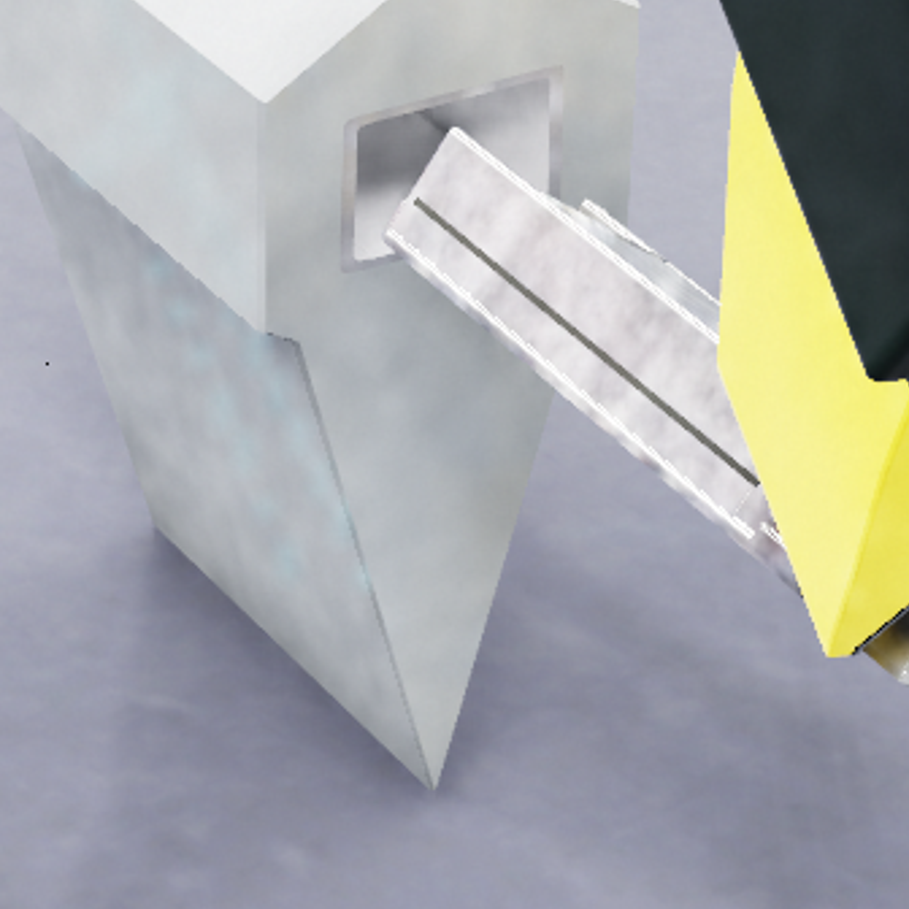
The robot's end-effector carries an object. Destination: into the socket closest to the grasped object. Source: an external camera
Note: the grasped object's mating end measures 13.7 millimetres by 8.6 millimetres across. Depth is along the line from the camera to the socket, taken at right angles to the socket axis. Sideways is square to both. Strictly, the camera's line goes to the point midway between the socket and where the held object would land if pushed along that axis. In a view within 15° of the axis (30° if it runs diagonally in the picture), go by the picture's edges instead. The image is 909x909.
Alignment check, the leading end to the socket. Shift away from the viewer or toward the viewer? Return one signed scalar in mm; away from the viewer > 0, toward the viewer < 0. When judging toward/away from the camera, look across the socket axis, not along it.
+2.9
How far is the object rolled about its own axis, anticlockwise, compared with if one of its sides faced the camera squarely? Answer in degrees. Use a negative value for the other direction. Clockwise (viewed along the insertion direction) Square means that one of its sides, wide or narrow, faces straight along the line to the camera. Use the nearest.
+8.4
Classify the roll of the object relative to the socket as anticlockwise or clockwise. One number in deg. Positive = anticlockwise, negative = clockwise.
-36.7
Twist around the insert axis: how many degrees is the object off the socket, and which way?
36.7°, clockwise
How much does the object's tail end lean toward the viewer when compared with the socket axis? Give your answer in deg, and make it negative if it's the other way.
+0.5
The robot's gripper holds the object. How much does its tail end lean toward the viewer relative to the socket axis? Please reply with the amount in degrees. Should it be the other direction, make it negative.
+0.5
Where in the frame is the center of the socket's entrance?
[453, 169]
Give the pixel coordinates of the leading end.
[482, 215]
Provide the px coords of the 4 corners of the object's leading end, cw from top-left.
[444, 118], [589, 197], [517, 309], [372, 234]
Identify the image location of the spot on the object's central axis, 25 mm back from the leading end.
[699, 393]
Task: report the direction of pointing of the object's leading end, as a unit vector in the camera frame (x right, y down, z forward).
[-0.50, -0.54, 0.68]
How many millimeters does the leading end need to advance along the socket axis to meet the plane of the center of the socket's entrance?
8.1 mm
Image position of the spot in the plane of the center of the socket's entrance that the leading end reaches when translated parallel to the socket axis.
[415, 163]
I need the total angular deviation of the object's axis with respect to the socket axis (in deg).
0.9°
